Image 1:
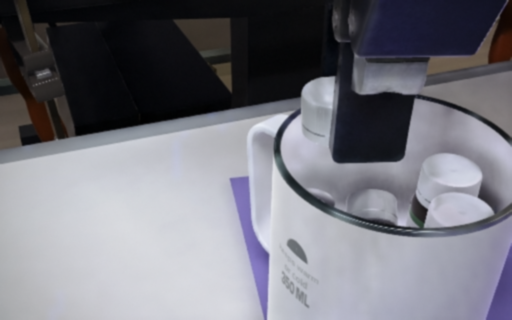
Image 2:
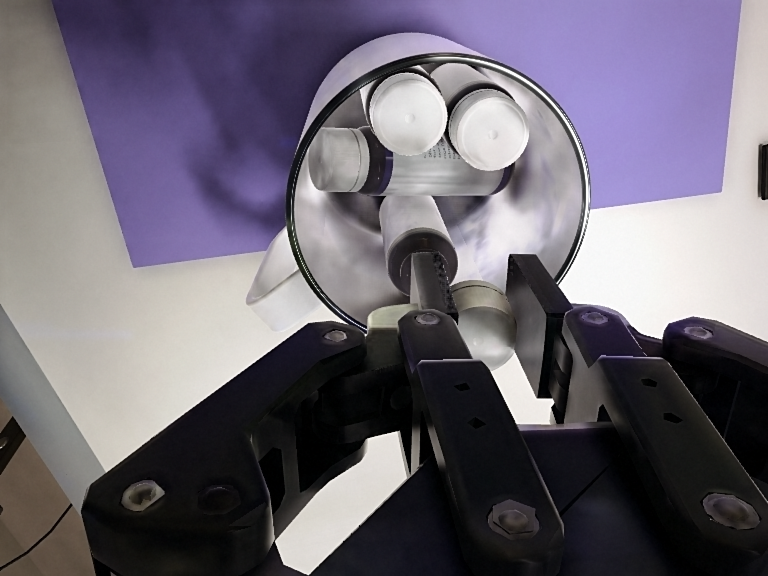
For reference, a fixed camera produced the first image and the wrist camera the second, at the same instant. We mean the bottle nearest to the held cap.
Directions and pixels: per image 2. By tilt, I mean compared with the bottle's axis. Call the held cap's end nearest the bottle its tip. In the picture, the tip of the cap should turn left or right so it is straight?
left
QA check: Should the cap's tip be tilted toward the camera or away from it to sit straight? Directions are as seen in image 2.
The tip should be tilted 4° away from the camera.
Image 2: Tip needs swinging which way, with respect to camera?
Away from the camera.
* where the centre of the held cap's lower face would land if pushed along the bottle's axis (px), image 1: (327, 216)
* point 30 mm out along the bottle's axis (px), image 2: (437, 319)
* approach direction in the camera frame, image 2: [-0.05, -0.41, 0.91]
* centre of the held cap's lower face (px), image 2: (470, 314)
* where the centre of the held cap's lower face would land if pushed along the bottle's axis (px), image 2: (451, 264)
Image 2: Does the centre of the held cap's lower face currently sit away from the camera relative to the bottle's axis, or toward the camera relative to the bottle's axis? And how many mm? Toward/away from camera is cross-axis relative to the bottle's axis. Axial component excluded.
toward, 1.3 mm
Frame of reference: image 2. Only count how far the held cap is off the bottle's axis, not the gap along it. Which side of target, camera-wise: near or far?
Near.
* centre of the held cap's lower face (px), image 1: (336, 128)
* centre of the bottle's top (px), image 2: (426, 277)
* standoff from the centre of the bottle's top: 35.3 mm
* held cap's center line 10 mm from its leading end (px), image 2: (476, 334)
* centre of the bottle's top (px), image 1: (312, 202)
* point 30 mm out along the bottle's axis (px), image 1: (318, 130)
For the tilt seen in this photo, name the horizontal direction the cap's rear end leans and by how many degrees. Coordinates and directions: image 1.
Left, 5°
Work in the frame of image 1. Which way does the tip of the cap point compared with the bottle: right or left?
Right
